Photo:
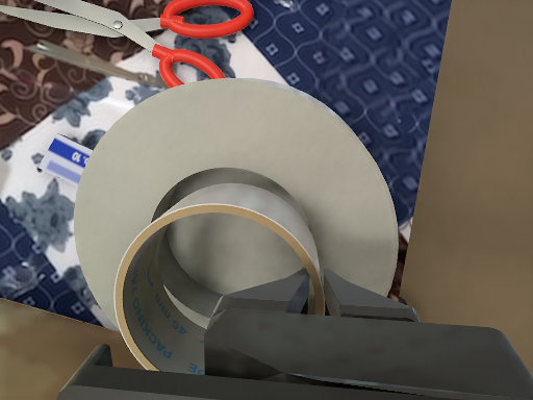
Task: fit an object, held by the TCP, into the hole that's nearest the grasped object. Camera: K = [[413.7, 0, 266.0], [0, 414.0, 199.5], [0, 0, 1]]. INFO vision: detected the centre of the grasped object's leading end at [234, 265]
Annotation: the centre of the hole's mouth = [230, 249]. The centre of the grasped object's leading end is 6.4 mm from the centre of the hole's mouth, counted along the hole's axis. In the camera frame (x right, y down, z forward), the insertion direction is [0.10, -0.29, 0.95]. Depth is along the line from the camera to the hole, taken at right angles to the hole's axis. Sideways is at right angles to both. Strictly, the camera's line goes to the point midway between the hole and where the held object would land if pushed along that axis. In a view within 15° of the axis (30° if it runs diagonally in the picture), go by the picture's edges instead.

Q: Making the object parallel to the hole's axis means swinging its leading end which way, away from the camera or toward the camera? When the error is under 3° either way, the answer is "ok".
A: toward

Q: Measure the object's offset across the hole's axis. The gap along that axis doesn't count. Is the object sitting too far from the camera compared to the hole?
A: Yes

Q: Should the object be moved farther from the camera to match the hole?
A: No

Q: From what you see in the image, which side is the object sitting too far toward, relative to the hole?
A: The right

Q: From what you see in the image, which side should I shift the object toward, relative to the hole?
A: The left
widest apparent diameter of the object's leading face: 167 px
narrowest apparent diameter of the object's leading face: 156 px
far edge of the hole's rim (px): [202, 315]
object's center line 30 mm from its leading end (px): [224, 291]
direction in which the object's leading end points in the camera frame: [0.06, -0.21, 0.98]
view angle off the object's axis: 22°
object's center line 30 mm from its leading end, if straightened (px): [221, 296]
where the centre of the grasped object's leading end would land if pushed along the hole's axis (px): [236, 260]
